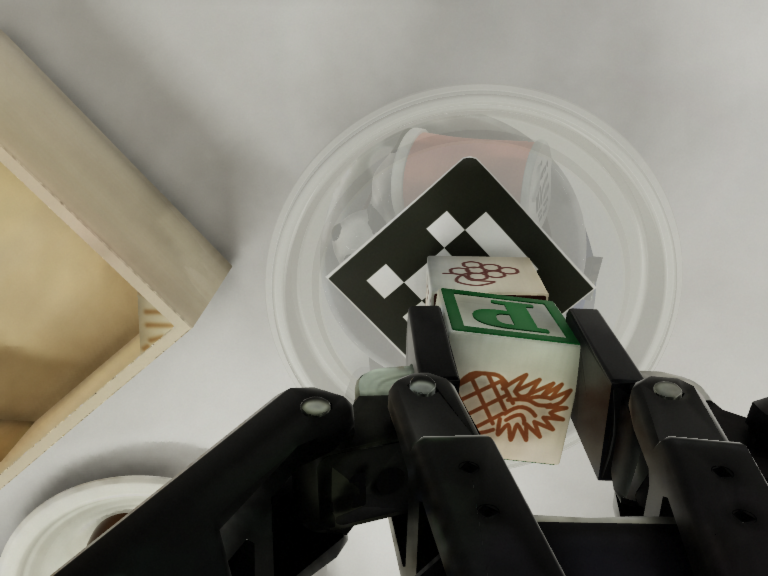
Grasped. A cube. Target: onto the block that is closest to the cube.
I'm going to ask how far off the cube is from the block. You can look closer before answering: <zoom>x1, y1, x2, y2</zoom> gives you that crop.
<zoom>370, 210, 610, 450</zoom>
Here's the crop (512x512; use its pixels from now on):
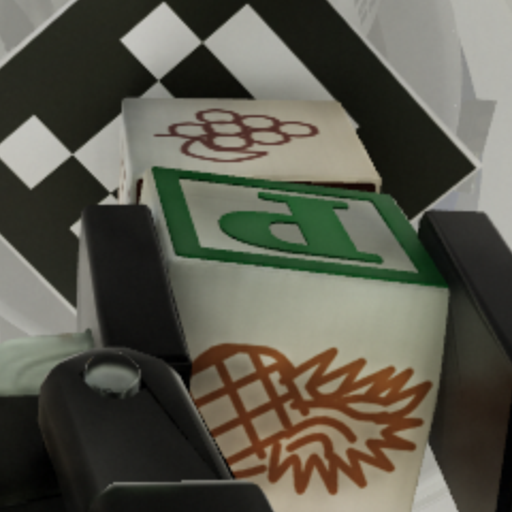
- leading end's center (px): (248, 294)
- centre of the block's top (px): (249, 290)
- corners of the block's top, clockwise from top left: (130, 173), (384, 177), (361, 401), (121, 396)
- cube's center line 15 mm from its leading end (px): (268, 347)
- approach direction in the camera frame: [0.02, -0.36, 0.93]
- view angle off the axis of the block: 26.3°
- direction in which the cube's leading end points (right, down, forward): [-0.01, -0.31, 0.95]
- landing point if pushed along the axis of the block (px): (246, 286)

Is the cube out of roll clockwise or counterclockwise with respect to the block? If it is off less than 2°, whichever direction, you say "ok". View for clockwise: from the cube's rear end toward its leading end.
clockwise

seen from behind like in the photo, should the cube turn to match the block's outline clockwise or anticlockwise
anticlockwise

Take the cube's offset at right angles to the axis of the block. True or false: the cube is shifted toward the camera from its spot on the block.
True

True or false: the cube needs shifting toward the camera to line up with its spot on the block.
False

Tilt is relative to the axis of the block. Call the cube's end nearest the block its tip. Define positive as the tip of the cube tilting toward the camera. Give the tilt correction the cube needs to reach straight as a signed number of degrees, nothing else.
2.4

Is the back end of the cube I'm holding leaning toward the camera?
Yes.

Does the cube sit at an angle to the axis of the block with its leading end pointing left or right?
left

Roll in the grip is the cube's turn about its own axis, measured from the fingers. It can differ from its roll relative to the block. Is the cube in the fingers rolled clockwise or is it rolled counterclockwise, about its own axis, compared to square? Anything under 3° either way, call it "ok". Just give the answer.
clockwise

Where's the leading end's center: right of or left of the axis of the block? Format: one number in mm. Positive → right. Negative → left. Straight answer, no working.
0
